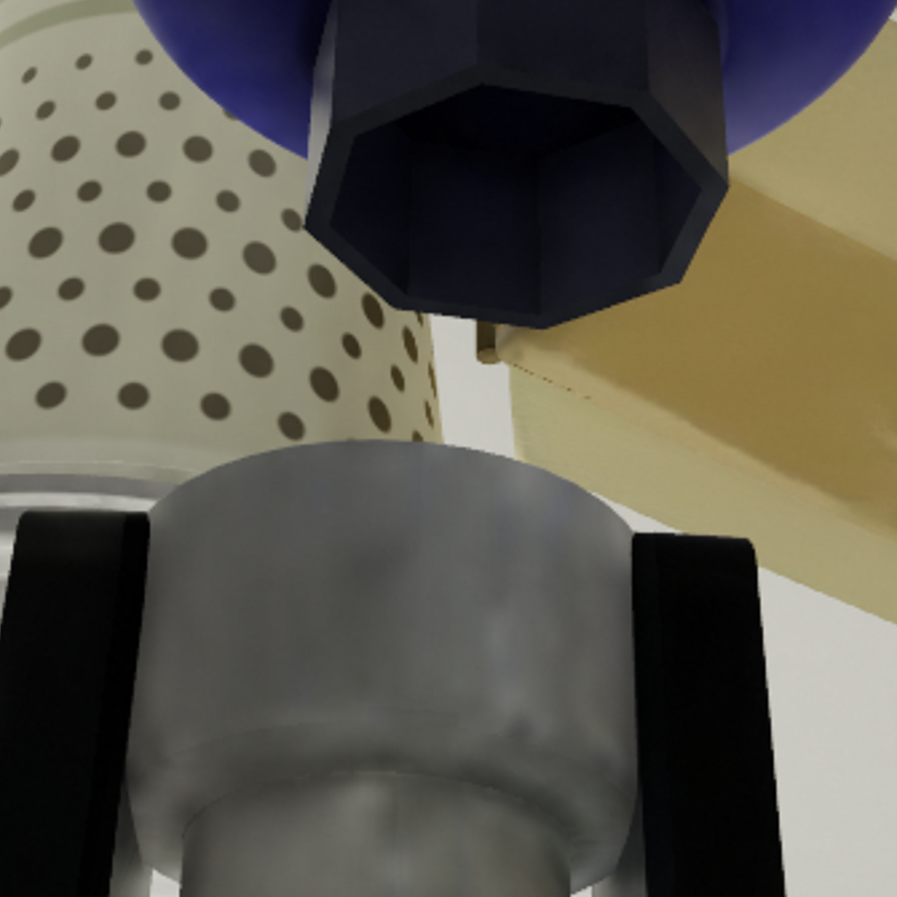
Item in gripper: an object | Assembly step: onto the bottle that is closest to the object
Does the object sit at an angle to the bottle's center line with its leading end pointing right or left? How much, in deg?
0 degrees
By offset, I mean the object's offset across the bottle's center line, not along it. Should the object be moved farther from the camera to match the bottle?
No
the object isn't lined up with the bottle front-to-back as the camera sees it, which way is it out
back, away from the camera
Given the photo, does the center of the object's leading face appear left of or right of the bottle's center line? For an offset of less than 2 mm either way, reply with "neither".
Left
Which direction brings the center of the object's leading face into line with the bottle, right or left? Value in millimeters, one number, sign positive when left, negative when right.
-6.6
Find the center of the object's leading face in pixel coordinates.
(387, 573)
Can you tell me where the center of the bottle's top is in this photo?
(513, 208)
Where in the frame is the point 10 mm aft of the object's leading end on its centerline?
(381, 740)
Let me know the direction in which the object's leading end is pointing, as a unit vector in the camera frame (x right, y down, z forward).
[0.02, -0.81, 0.58]
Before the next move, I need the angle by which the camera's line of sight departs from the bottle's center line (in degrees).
52
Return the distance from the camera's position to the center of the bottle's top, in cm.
12.0 cm
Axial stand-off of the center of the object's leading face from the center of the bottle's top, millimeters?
15.8 mm
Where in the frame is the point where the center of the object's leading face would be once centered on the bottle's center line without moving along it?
(514, 453)
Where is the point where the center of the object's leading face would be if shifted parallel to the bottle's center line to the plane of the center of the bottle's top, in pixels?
(395, 338)
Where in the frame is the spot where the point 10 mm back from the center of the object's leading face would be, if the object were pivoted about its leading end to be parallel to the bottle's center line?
(381, 740)
